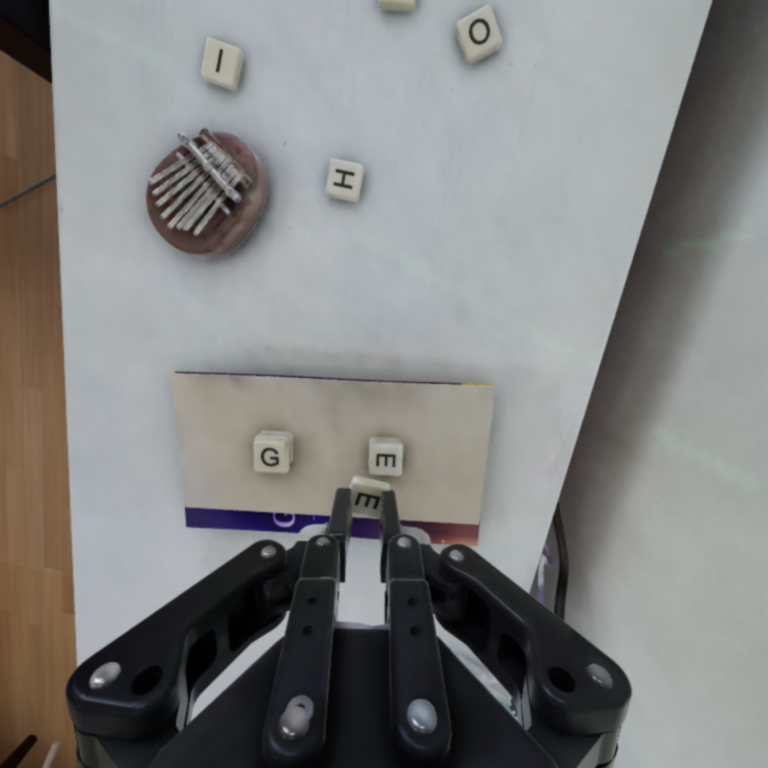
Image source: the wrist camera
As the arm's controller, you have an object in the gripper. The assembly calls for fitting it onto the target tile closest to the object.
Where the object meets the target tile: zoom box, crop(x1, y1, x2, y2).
crop(320, 410, 440, 530)
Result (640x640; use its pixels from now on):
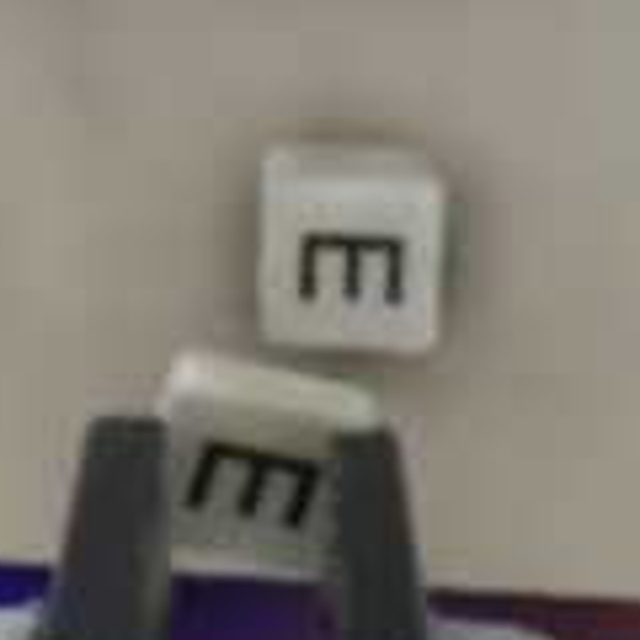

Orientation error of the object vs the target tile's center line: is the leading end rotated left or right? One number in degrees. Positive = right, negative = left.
-5

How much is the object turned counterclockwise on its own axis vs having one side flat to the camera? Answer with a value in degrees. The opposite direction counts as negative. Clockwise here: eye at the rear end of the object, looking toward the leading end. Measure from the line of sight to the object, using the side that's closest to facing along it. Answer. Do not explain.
-14

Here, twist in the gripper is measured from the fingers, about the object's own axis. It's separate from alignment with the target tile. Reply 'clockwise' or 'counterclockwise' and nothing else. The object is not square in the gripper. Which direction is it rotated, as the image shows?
clockwise

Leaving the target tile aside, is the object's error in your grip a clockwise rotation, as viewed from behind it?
Yes

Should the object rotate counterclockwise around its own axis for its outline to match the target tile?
yes

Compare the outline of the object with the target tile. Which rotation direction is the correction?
Counterclockwise

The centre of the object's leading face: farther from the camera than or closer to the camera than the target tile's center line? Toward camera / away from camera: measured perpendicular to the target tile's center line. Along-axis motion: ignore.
farther

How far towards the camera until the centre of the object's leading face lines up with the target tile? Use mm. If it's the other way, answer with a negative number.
6.8

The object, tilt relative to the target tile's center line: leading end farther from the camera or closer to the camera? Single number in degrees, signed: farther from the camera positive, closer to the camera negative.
-9

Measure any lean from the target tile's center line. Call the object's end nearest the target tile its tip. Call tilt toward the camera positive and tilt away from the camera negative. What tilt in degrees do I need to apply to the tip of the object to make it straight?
-9°

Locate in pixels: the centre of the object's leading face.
(250, 448)

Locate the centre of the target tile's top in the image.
(350, 269)

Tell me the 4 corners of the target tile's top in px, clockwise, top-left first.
(263, 181), (443, 190), (435, 356), (259, 346)

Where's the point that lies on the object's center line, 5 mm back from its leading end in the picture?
(249, 484)

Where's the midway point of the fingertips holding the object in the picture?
(237, 518)

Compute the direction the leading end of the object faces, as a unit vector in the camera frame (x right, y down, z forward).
[-0.02, -0.38, 0.93]

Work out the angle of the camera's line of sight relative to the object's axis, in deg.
40°

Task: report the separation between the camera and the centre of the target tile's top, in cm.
20.2 cm

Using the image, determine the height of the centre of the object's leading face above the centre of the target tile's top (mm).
27.4 mm

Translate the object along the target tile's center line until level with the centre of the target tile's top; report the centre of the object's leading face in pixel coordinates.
(275, 316)

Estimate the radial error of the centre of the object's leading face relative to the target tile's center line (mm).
10.0 mm
